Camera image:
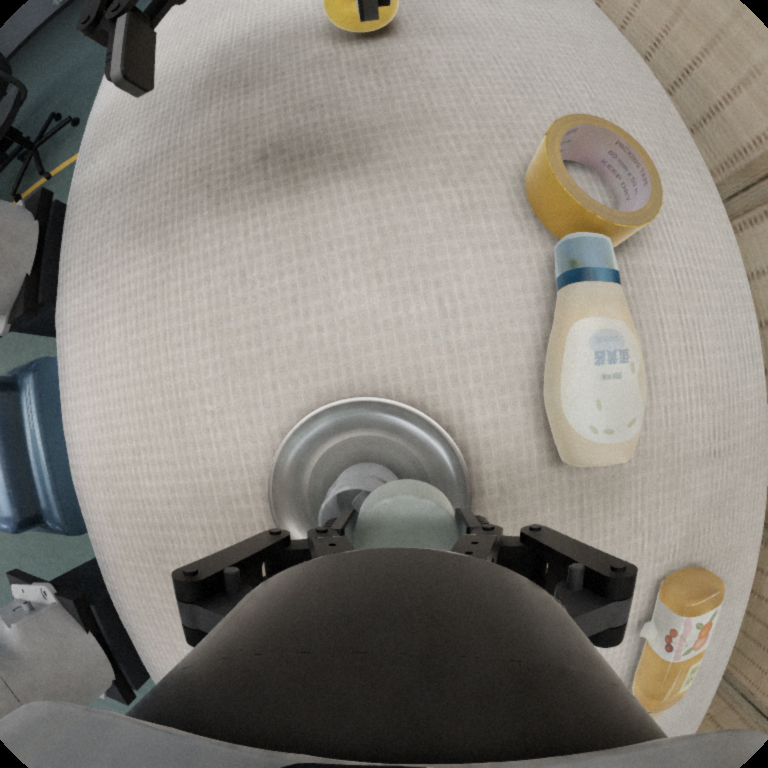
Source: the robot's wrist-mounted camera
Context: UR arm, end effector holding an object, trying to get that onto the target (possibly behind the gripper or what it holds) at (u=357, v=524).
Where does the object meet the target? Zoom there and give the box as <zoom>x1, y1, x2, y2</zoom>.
<zoom>220, 360, 540, 680</zoom>
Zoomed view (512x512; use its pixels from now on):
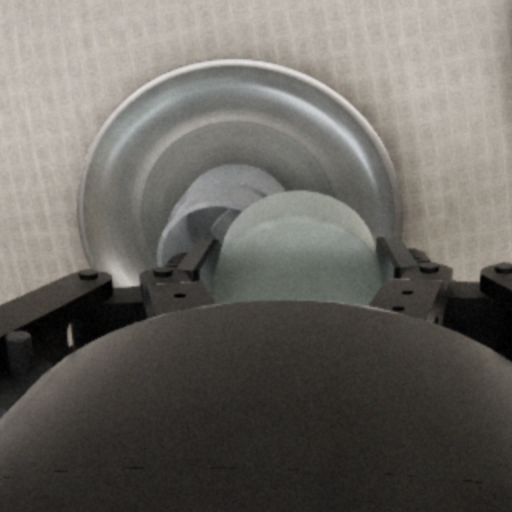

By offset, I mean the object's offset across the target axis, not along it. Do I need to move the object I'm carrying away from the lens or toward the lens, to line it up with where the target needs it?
I need to move it away from the lens.

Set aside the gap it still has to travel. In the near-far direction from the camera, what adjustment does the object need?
Move it farther from the camera.

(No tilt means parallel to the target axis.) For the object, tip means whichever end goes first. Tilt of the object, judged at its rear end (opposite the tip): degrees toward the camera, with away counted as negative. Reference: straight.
-6.0°

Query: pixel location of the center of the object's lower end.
(298, 261)

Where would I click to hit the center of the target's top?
(220, 262)

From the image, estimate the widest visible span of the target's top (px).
130

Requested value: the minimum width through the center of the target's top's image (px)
116

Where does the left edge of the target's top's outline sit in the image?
(157, 247)

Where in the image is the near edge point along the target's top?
(232, 202)

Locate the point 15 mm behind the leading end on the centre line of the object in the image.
(298, 283)

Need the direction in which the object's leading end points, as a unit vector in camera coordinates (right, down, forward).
[0.06, -0.10, 0.99]

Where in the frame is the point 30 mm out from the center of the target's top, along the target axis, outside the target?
(205, 298)

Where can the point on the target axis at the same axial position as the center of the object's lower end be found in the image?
(218, 266)

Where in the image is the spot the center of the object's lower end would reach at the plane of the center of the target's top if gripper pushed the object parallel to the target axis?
(298, 256)

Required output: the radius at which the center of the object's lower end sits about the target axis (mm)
27.0
